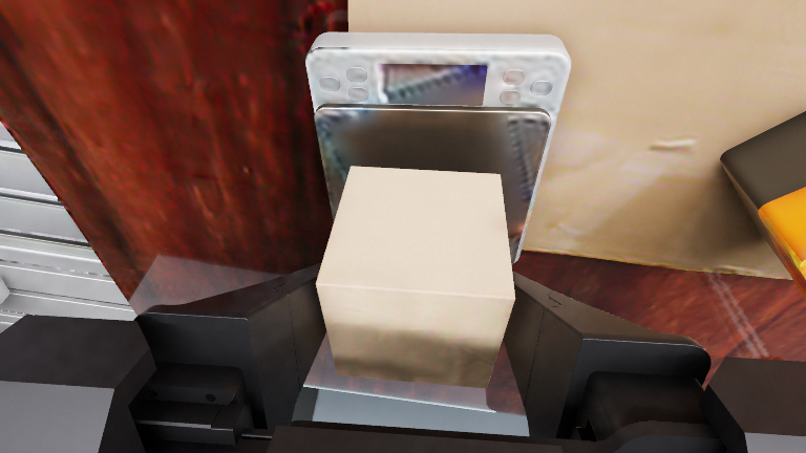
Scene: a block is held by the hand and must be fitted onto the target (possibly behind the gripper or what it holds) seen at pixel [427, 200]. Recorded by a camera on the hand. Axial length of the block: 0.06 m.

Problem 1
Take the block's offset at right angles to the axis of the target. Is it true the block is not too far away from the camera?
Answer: Yes

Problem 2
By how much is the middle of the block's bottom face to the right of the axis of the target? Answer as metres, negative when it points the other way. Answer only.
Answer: -0.0021

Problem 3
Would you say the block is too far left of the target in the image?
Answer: Yes

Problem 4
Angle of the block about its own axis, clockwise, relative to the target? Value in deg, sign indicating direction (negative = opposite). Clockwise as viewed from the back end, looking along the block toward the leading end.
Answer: 1

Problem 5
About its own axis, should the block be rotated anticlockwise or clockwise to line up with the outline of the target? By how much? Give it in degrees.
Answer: Anticlockwise, 1°

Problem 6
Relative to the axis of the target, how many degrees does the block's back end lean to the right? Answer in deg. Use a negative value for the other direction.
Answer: -1

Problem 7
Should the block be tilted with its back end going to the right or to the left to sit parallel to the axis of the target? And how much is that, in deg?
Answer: Right, 1°

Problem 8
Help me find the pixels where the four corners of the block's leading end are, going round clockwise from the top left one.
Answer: [350, 165], [500, 173], [480, 270], [360, 262]

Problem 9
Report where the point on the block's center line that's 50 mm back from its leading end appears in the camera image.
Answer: [414, 319]

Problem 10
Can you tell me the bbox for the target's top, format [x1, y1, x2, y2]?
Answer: [310, 106, 555, 269]

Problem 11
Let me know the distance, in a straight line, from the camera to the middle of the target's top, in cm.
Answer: 20.9 cm

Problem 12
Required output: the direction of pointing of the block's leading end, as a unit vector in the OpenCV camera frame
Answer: [0.09, -0.70, 0.71]

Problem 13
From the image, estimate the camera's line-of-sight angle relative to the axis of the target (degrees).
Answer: 41°

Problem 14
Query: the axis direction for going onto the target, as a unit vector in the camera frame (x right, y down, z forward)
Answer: [0.07, -0.70, 0.71]

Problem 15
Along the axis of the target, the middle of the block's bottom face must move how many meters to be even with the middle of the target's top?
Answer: 0.0236 m

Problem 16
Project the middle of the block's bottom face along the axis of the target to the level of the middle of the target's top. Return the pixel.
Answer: [424, 189]

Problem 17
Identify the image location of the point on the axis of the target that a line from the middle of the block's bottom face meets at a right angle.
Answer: [426, 234]

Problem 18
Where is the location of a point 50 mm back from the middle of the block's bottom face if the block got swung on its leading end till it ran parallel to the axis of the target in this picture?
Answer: [417, 320]
